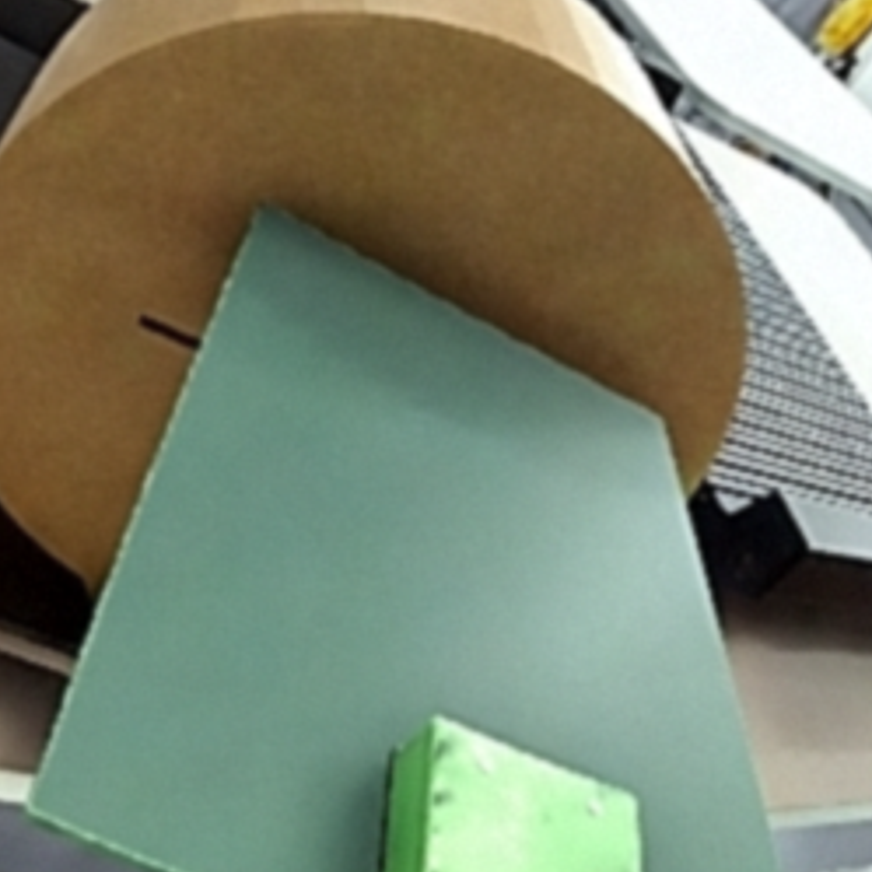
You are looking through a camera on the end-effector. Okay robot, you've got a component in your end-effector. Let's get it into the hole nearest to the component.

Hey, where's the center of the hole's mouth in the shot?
(341, 406)

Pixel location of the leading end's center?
(469, 319)

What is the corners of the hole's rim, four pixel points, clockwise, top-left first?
(142, 314), (526, 475), (518, 483), (136, 324)

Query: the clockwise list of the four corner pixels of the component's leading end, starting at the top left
(262, 200), (661, 417), (656, 423), (258, 207)

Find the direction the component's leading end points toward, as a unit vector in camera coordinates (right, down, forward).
[-0.01, -0.36, 0.93]

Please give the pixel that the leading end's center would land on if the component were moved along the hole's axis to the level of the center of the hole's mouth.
(466, 299)

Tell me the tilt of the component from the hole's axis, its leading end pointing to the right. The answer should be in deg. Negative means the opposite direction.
+4

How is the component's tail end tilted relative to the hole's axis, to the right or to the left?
left

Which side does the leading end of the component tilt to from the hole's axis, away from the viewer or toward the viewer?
away

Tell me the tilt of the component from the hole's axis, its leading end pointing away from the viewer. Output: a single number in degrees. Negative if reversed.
+9

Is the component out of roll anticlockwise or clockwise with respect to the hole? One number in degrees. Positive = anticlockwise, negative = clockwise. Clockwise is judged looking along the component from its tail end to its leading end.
0

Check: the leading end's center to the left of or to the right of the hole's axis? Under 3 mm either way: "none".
right

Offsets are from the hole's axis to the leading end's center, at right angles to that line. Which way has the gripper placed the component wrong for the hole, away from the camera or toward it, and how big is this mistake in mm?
Toward the camera, 22.9 mm.

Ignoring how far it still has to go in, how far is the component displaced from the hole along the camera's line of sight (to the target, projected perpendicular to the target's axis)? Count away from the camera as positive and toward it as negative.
-22.9 mm
